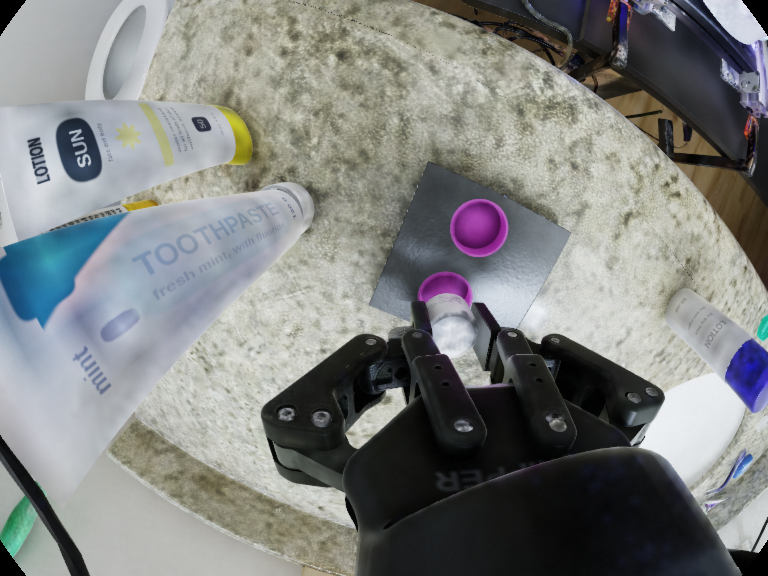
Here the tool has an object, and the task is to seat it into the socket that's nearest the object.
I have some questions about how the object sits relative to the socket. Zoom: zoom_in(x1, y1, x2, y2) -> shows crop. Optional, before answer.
zoom_in(390, 240, 510, 360)
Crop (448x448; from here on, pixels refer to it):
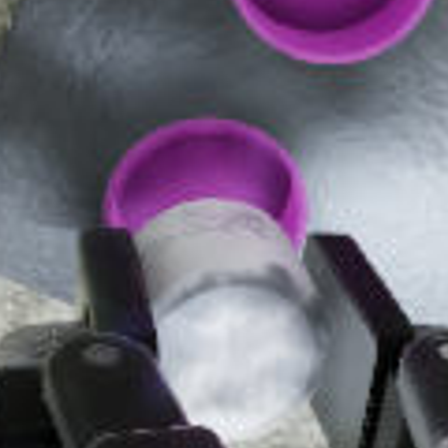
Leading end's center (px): (207, 286)
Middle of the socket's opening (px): (206, 215)
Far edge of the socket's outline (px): (215, 299)
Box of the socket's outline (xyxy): [111, 126, 300, 300]
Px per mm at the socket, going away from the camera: 5.7
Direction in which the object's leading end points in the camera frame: [0.02, -0.37, 0.93]
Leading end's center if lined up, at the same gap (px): (211, 260)
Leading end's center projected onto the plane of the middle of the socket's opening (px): (202, 240)

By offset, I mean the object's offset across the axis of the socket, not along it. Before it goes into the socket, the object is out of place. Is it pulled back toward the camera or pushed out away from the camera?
Pushed out

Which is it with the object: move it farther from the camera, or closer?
Move it closer to the camera, 4 mm.

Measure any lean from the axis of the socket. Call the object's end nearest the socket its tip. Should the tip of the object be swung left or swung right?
It should be swung right.

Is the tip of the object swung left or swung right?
It's swung left.
